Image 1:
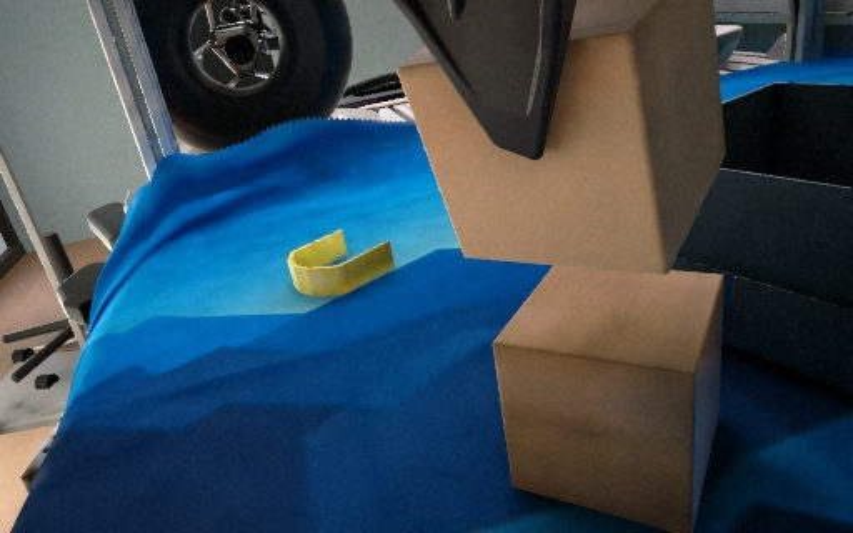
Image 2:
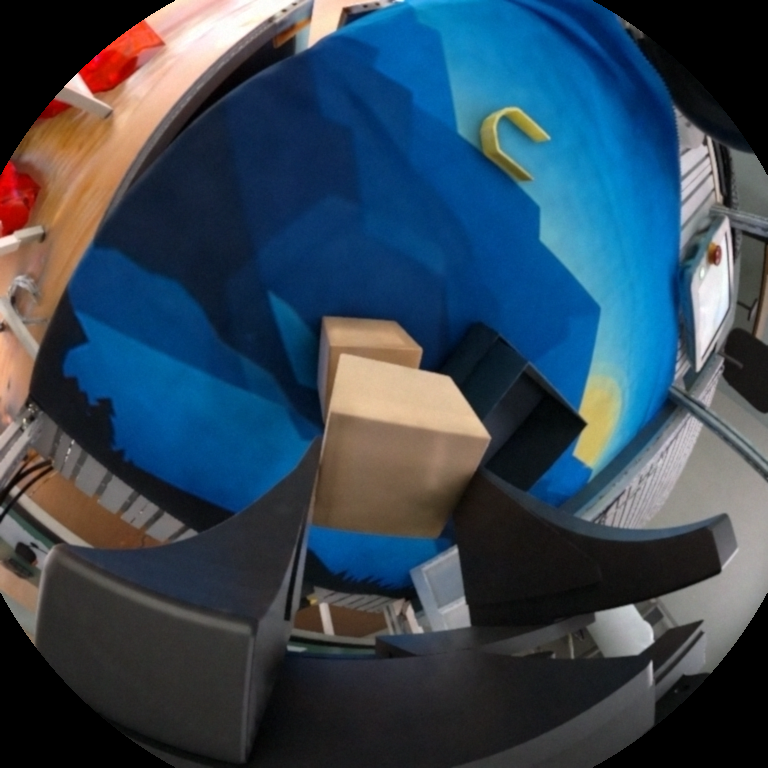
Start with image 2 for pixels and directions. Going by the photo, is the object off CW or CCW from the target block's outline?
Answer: It's off 6° CW.
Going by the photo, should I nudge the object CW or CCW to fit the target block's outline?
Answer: Nudge it 6° CCW.
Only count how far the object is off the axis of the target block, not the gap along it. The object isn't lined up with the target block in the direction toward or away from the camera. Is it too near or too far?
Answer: Too near
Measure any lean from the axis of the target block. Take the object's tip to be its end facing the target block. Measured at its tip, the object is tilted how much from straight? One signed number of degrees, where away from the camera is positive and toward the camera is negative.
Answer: +10°
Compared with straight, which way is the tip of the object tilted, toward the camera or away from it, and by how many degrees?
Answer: Away from the camera, 10°
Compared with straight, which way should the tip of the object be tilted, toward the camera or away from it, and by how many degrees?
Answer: Toward the camera, 10°
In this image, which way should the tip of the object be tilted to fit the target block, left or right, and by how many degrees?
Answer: Left, 8 degrees
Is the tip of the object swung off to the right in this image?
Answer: Yes.
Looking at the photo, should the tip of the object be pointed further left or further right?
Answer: It should be pointed further left.
